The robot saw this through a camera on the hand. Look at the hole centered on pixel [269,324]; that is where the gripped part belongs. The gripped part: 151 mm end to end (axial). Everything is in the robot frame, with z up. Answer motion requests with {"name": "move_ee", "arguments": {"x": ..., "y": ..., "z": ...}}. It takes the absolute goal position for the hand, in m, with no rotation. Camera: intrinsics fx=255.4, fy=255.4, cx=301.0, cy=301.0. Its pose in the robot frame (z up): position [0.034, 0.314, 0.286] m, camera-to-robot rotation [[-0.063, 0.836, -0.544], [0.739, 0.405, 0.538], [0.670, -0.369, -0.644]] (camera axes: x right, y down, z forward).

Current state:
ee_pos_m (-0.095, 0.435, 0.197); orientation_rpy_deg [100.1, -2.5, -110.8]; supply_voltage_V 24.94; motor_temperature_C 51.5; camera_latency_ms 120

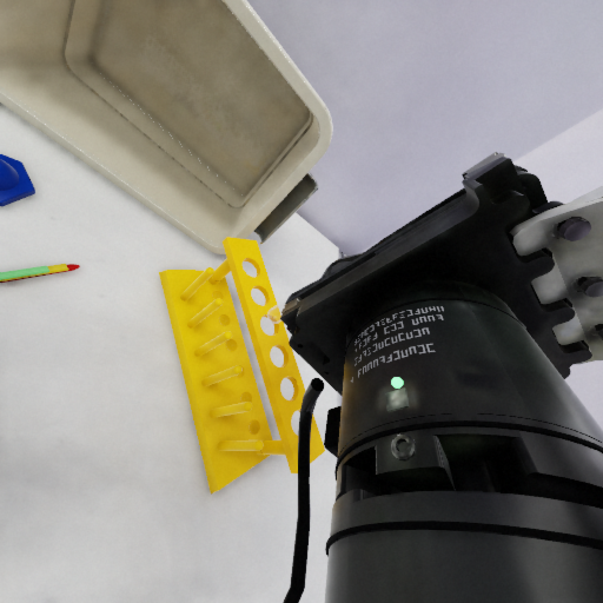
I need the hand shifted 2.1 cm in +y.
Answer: {"name": "move_ee", "arguments": {"x": -0.095, "y": 0.456, "z": 0.197}}
